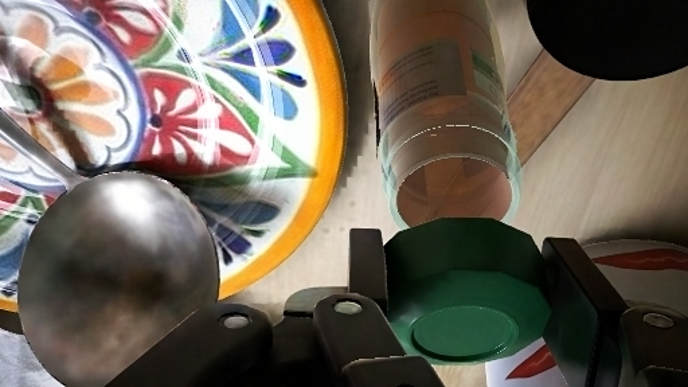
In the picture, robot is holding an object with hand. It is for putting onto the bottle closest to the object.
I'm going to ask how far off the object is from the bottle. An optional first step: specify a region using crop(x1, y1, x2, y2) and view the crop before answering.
crop(220, 0, 560, 340)
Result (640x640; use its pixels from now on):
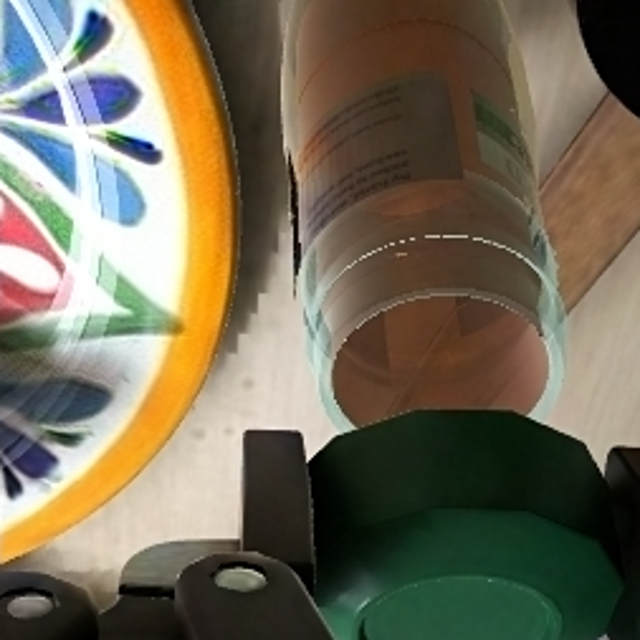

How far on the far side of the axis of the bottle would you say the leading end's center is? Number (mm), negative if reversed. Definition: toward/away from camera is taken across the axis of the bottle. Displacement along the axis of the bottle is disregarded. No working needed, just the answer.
-1.6

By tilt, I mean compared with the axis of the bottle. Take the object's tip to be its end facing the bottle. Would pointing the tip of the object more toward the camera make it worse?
Yes

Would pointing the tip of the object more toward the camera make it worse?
Yes

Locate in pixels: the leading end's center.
(442, 510)

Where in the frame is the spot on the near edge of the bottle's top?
(429, 285)

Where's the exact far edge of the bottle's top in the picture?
(450, 466)

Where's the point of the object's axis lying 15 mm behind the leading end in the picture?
(453, 614)

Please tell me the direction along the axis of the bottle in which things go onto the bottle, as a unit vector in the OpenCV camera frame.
[0.03, -0.67, 0.74]

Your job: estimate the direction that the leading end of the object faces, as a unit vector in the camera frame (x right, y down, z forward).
[0.02, -0.74, 0.67]

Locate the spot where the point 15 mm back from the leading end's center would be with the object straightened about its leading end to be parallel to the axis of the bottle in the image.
(454, 607)
